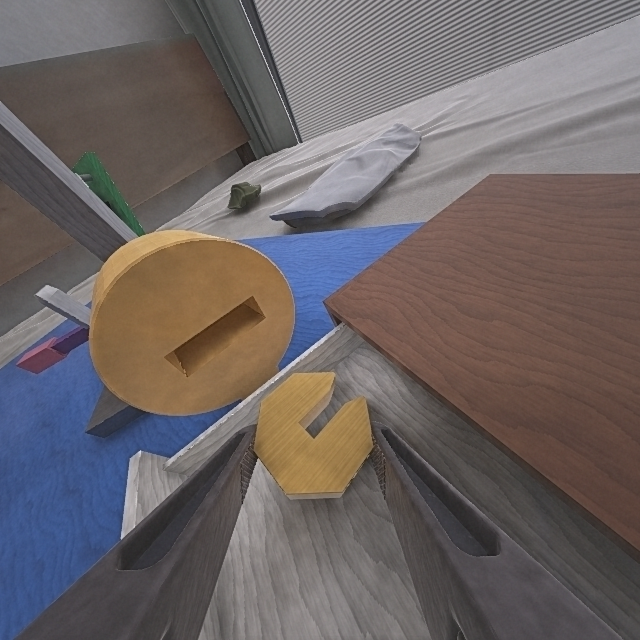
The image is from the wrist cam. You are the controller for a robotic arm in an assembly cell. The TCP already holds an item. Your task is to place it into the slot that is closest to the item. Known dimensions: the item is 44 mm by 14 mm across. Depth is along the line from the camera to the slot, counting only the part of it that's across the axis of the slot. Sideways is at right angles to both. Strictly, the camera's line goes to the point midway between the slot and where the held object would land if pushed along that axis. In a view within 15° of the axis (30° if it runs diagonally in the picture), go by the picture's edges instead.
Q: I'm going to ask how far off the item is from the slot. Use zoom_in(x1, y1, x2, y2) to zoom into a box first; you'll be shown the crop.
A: zoom_in(80, 230, 420, 570)
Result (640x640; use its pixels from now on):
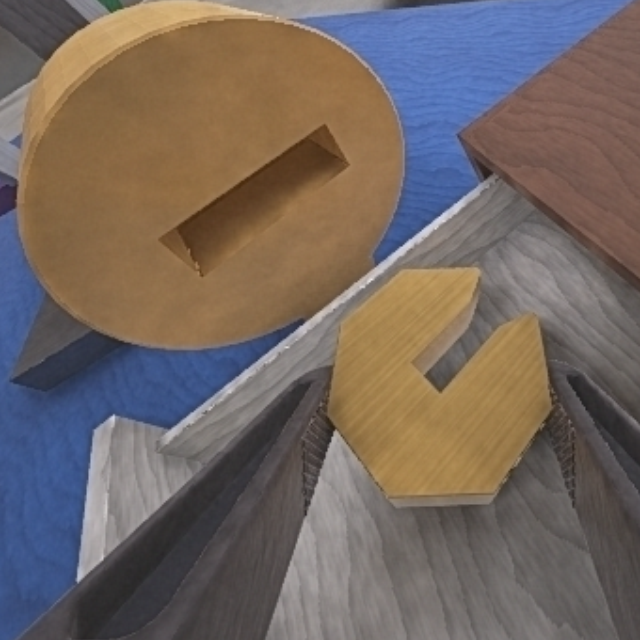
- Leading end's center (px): (376, 308)
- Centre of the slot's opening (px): (266, 197)
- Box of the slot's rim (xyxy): [157, 123, 350, 277]
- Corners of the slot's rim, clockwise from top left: (157, 239), (325, 123), (350, 165), (202, 277)
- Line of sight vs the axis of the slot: 31 degrees
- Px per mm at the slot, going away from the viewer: 3.5
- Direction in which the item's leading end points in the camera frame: [-0.73, -0.49, 0.48]
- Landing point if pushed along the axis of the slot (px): (321, 251)
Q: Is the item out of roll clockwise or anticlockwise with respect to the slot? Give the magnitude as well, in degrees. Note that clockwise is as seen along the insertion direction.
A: Clockwise, 8 degrees
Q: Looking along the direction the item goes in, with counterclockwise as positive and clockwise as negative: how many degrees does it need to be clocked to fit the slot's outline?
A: 8°
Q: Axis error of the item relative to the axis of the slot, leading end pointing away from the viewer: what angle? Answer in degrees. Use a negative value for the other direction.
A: -14
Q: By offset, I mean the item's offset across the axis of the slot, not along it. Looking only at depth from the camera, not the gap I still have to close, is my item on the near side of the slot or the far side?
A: It's on the far side.
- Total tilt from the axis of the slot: 14 degrees
